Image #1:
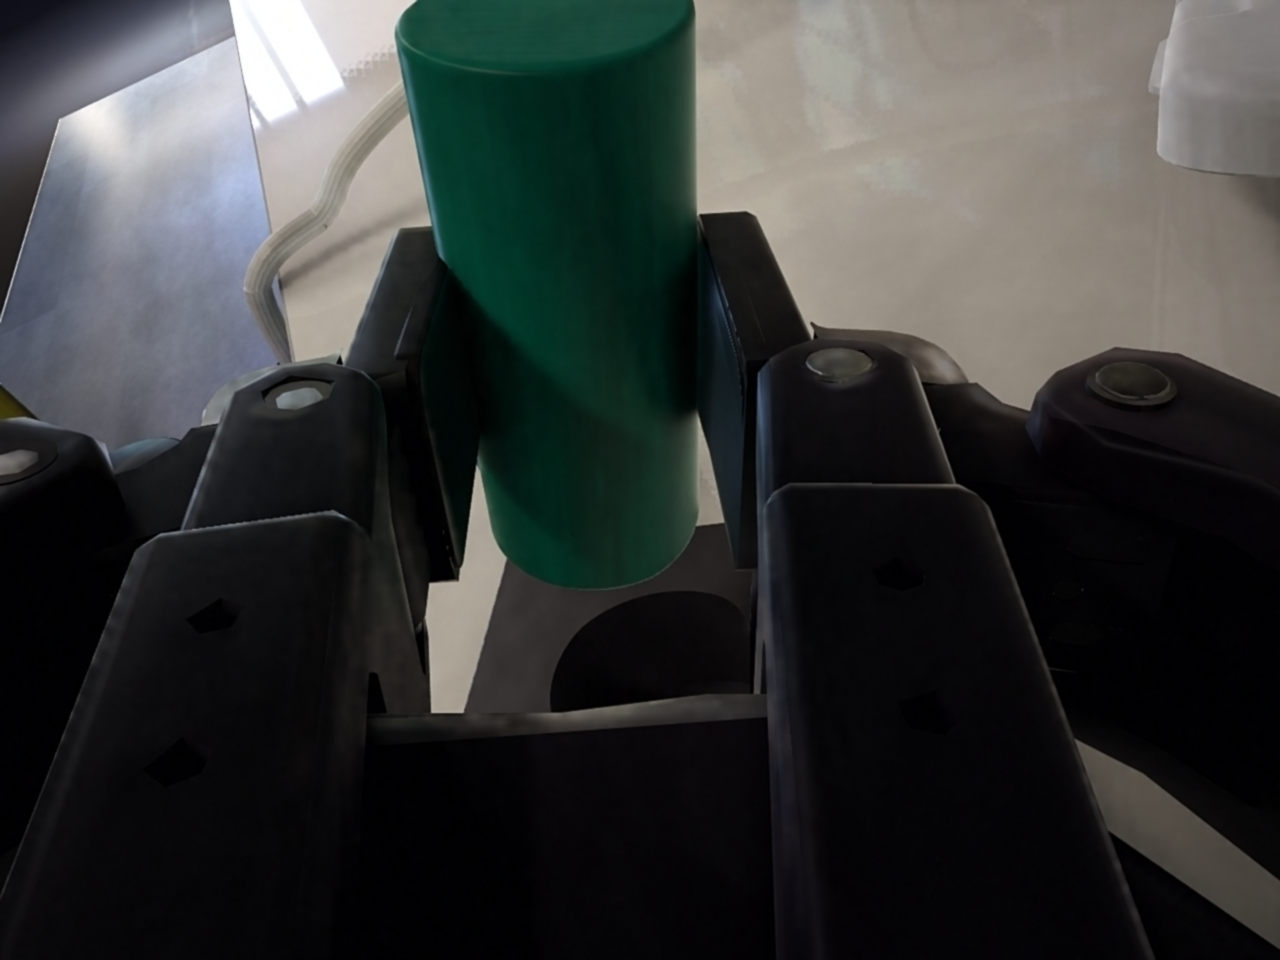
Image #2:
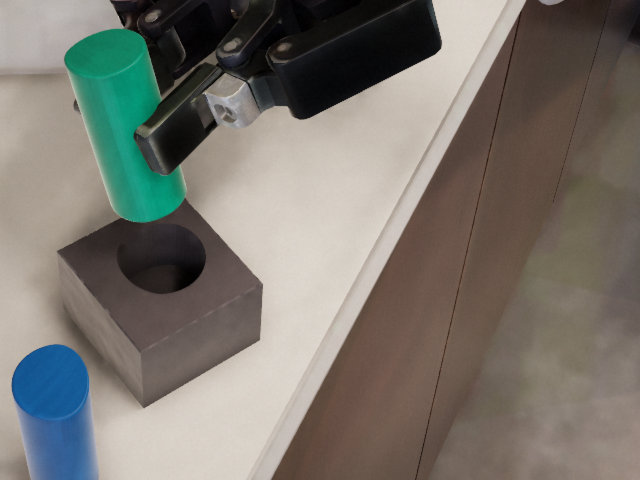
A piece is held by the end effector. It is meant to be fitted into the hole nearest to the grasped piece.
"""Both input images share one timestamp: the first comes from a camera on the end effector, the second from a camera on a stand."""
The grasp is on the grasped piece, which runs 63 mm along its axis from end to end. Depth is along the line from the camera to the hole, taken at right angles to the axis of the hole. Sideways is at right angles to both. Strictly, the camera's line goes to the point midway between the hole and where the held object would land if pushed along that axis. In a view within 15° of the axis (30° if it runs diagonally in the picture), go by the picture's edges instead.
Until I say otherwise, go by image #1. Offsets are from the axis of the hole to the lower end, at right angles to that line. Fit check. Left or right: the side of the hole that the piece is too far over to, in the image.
Right

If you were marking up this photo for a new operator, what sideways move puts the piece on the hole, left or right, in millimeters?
Left, 4 mm

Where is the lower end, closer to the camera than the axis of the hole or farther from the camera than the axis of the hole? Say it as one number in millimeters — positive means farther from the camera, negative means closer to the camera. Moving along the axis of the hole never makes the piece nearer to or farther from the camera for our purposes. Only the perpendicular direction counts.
+1

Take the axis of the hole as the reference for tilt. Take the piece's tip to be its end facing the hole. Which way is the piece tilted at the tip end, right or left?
Left

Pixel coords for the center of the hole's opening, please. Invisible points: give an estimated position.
(652, 675)

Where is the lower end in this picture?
(597, 513)

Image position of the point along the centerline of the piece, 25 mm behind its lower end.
(581, 355)

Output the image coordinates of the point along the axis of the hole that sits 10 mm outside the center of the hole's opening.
(631, 636)

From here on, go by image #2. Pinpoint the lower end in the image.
(149, 197)

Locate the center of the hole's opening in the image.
(161, 257)

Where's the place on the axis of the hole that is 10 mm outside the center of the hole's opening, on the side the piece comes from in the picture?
(161, 240)

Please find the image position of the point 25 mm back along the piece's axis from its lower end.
(132, 142)

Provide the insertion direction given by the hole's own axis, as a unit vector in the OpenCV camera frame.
[-0.06, 0.63, 0.78]

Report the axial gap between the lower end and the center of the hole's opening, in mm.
33

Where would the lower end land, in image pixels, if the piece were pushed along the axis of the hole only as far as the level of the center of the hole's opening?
(151, 255)

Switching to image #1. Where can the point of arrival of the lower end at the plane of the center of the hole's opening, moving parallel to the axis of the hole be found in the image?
(672, 659)

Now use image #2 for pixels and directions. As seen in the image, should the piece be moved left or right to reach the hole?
Right

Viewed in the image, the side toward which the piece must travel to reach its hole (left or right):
Right
